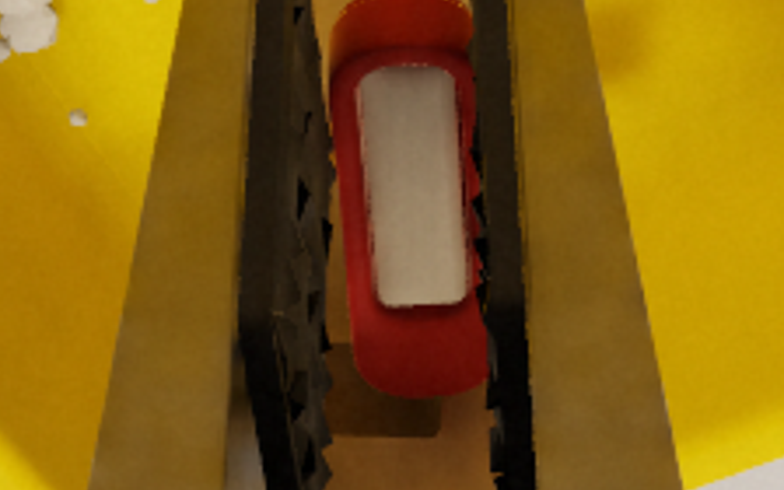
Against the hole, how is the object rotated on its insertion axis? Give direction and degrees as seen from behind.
Anticlockwise 7°
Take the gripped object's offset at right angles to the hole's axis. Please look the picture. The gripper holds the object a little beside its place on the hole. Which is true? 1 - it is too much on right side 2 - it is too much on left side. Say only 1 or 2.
1
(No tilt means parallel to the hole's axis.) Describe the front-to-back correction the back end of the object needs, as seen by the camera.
Leaning toward the camera
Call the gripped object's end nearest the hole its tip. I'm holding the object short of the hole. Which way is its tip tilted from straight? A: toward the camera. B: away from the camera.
A
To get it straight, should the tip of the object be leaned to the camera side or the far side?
Lean it 3° to the far side.
